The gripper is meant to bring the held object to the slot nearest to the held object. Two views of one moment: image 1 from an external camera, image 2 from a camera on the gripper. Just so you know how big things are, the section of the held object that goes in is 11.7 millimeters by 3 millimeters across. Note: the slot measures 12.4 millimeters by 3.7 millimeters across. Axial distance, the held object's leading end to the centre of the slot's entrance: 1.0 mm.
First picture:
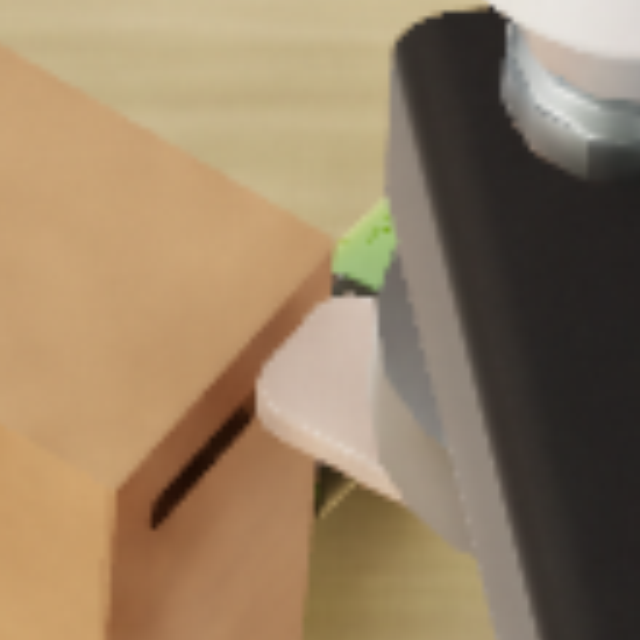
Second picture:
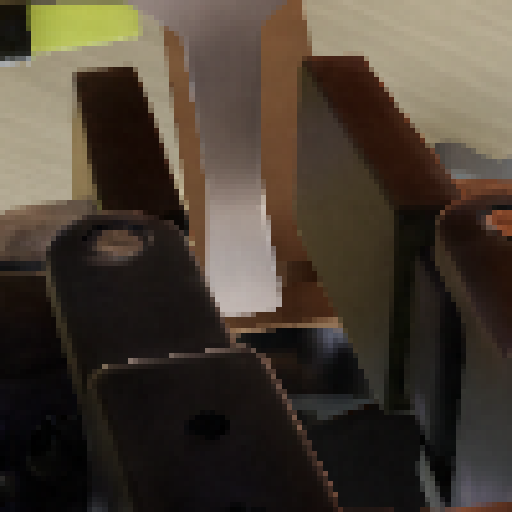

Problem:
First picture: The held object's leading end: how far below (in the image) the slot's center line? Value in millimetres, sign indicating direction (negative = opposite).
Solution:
-9

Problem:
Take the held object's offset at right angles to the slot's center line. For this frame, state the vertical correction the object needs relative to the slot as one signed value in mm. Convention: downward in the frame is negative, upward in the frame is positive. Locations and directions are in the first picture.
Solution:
-9 mm

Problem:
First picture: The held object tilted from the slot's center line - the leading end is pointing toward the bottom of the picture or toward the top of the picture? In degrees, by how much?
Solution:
Down, 0.3°

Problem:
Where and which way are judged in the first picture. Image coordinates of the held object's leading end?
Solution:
(288, 346)

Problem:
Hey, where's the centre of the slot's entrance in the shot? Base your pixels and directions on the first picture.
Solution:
(205, 458)

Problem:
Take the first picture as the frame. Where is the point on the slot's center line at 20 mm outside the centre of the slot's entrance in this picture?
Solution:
(457, 608)

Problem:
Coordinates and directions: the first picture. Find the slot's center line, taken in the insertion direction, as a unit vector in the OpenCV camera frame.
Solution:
[-0.81, -0.49, 0.32]

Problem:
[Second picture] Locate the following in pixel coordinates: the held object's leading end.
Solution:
(243, 306)

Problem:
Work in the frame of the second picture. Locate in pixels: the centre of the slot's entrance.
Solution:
(285, 272)

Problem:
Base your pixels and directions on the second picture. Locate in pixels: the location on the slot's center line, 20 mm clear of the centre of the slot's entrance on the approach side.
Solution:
(286, 232)

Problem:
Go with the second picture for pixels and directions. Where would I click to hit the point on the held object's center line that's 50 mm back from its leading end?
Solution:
(234, 200)

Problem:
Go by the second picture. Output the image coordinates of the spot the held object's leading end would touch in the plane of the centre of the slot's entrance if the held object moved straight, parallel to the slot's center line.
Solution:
(243, 308)

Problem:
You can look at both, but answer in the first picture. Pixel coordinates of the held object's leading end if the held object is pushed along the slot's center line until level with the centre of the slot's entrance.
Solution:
(275, 339)

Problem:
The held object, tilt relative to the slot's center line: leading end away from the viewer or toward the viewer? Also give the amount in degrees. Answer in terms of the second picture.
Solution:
Away, 0.3°
